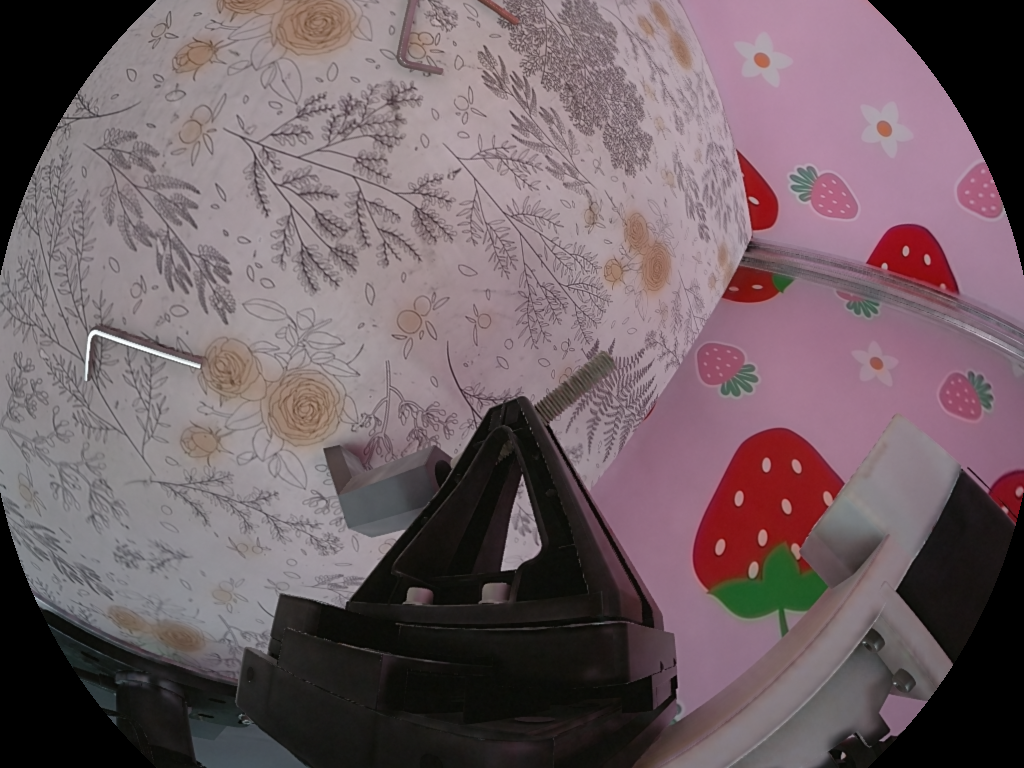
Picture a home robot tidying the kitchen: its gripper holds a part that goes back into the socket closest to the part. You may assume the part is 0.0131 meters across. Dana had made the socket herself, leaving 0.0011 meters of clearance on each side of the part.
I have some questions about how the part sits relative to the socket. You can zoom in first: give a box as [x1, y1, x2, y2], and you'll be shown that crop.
[380, 360, 630, 610]
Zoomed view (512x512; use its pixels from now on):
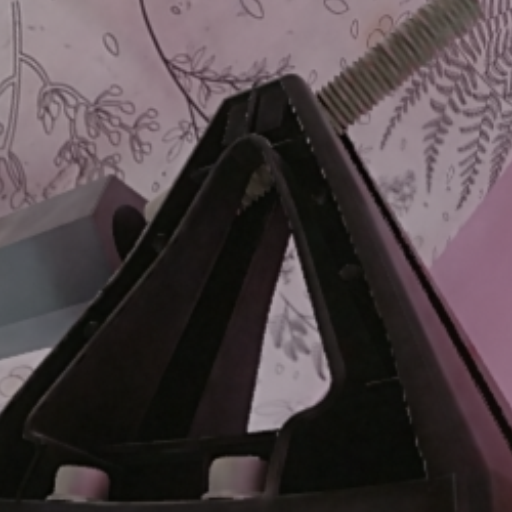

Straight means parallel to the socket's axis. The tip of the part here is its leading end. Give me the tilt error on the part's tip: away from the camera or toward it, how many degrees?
Toward the camera, 8.4°

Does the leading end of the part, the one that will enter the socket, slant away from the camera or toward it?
toward

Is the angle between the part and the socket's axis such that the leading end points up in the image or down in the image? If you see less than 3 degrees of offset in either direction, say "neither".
Down

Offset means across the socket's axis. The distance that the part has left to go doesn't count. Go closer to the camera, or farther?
Farther.

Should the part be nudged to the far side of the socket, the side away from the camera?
Yes
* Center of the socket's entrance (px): (137, 244)
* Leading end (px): (168, 237)
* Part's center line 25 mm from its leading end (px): (287, 145)
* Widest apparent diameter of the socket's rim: 84 px
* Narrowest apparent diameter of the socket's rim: 40 px
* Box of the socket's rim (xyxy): [112, 204, 160, 284]
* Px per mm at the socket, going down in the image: 5.5
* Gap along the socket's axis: 11 mm
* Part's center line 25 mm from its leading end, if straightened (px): (306, 186)
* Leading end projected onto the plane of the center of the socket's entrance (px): (115, 256)
